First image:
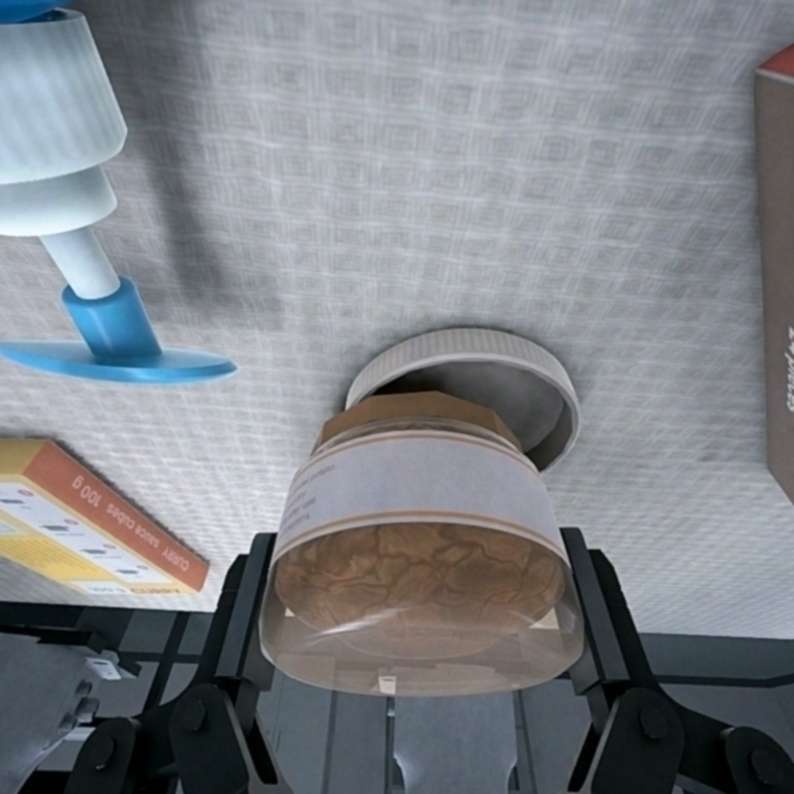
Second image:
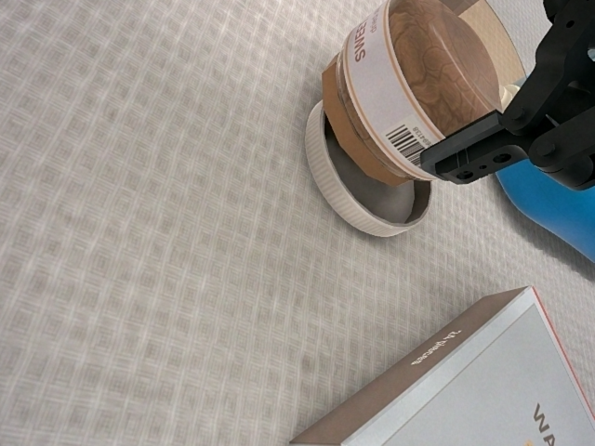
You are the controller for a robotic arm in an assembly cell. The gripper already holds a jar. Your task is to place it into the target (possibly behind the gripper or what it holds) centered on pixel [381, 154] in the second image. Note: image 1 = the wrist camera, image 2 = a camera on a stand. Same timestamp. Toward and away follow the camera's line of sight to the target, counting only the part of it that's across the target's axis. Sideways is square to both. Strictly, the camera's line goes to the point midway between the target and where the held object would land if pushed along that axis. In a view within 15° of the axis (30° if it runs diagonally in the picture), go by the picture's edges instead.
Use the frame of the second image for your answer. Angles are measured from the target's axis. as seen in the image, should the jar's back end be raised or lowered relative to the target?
it should be raised.
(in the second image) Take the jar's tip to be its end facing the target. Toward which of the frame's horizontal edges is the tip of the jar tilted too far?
Toward the top edge
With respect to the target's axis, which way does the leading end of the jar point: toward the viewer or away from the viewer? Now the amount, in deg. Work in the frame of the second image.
2 degrees toward
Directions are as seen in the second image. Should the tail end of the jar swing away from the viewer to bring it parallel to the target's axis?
No
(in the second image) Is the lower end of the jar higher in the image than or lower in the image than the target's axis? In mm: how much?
17.1 mm higher
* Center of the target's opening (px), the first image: [458, 441]
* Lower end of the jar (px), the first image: [414, 465]
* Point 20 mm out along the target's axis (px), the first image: [464, 491]
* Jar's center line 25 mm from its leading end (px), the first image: [415, 529]
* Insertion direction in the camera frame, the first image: [0.02, -0.73, 0.68]
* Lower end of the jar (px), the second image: [375, 119]
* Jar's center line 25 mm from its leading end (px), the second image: [414, 94]
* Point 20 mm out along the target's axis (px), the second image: [411, 136]
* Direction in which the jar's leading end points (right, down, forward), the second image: [-0.62, 0.31, 0.72]
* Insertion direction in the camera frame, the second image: [-0.59, 0.33, 0.74]
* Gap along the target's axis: 4.5 mm
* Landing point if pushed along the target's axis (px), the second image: [369, 123]
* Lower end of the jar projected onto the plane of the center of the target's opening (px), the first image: [414, 455]
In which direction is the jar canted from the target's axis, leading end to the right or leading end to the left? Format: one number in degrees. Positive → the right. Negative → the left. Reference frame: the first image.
-1
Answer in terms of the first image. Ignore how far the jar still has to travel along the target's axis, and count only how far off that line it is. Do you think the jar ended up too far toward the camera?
No
